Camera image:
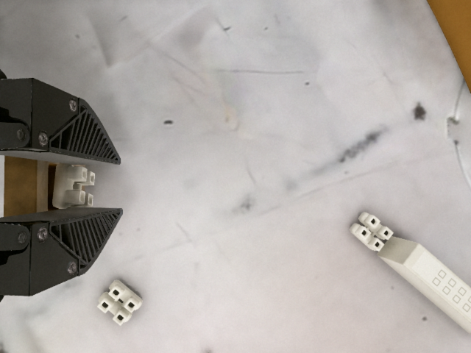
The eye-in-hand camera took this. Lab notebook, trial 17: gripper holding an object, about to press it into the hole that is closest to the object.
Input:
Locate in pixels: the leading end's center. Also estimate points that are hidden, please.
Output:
x=60, y=187

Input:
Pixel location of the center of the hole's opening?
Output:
x=55, y=187

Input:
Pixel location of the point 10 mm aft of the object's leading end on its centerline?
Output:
x=79, y=187

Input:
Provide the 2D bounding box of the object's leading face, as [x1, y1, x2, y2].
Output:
[50, 162, 70, 211]

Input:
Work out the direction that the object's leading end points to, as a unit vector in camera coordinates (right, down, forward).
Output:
[-1.00, 0.01, 0.02]

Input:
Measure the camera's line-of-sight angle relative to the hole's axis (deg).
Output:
70.5°

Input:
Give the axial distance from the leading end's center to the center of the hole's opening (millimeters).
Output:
3.8 mm

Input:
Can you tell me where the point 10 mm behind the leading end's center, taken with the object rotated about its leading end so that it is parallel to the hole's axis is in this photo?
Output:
x=80, y=187

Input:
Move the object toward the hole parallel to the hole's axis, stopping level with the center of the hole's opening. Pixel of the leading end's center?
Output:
x=53, y=187

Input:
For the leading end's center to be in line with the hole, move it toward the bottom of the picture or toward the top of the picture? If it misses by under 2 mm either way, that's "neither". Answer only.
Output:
neither

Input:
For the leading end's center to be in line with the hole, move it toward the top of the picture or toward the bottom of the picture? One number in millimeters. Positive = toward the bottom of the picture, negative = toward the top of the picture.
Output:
0.2

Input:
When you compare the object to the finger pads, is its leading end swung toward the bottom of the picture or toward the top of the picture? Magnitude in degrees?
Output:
0.0°

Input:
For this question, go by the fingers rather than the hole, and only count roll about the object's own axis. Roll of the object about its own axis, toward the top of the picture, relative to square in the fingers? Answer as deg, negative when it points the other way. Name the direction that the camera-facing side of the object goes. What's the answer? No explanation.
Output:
11.1

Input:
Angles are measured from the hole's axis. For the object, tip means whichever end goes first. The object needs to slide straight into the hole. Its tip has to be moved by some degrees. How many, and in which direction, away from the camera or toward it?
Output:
7.6 degrees, toward the camera.

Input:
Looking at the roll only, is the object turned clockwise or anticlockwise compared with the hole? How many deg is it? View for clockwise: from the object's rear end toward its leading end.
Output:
clockwise, 11.5°
